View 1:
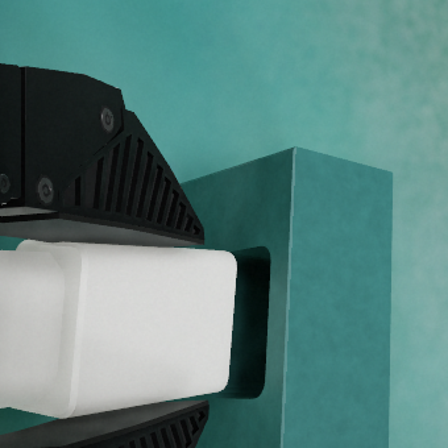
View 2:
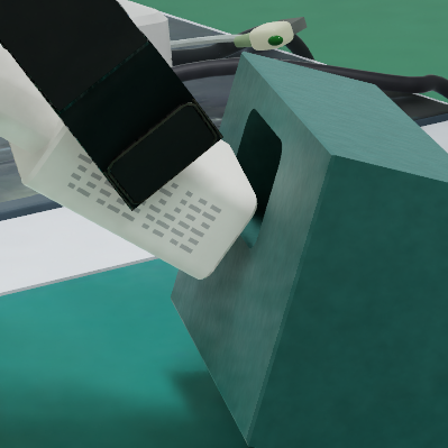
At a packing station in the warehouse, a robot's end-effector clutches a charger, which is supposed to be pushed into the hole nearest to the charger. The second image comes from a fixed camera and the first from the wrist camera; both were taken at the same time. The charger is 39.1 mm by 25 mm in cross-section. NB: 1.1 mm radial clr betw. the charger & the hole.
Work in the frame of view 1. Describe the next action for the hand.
Swing the charger's tail end 5° toward the top of the picture and 17° further from the camera, pivoting on its leading end. Roll it 8° anticlockwise, as seen from its tail end. Shift the charger 11.0 mm nearer to the camera. Then push it straight in.
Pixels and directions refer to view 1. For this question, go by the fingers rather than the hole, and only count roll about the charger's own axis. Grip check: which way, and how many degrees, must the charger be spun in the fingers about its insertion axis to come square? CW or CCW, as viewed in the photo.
CCW 8°
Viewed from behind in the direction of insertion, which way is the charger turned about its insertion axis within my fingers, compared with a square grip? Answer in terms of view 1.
Clockwise
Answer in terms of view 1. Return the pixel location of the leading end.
[200, 318]
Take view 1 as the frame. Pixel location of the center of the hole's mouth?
[239, 322]
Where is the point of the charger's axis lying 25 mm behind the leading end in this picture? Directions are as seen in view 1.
[133, 321]
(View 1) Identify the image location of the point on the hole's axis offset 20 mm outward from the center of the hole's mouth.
[173, 317]
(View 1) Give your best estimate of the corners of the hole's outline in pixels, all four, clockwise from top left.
[216, 254], [271, 243], [264, 399], [207, 397]
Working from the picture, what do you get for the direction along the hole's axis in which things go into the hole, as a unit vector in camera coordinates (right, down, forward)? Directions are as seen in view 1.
[0.69, 0.16, 0.70]
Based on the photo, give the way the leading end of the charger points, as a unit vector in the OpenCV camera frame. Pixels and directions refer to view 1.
[0.45, 0.08, 0.89]
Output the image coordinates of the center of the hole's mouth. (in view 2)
[252, 177]
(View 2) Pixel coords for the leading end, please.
[217, 212]
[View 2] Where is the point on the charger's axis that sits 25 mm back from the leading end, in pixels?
[133, 165]
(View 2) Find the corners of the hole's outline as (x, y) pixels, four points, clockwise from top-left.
[251, 104], [285, 145], [252, 253], [221, 206]
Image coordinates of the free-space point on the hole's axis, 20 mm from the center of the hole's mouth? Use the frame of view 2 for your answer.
[173, 158]
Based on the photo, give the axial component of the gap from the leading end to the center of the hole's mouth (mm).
5.6 mm
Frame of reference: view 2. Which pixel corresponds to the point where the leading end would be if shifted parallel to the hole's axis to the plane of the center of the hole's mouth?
[238, 217]
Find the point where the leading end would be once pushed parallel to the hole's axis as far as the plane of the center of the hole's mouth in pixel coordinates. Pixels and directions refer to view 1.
[218, 319]
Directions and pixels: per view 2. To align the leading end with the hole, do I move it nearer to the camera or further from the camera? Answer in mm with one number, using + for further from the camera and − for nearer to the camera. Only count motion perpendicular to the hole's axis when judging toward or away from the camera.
-3.7
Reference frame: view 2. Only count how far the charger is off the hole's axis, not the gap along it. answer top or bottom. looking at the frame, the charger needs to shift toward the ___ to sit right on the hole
top
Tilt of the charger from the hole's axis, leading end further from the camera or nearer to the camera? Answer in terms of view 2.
Further
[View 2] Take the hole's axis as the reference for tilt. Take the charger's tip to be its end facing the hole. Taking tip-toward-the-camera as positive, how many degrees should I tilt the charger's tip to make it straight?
10 degrees
